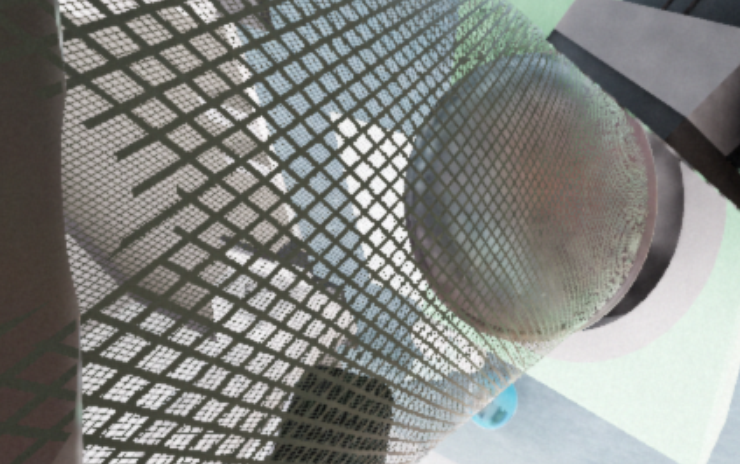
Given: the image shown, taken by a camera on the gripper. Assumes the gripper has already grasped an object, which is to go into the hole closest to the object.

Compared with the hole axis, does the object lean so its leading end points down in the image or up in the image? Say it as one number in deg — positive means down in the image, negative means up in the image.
-1

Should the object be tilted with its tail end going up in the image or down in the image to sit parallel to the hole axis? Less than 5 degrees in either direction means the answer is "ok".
ok

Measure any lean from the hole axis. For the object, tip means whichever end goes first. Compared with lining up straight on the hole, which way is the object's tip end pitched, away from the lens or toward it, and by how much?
Away from the lens, 9°

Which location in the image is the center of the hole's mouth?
(550, 205)

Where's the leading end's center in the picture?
(509, 201)

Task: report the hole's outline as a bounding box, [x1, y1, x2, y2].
[464, 75, 683, 331]

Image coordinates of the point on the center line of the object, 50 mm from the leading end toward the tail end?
(373, 197)

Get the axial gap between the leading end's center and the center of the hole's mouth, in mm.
20.9 mm

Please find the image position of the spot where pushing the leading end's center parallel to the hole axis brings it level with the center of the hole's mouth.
(548, 203)
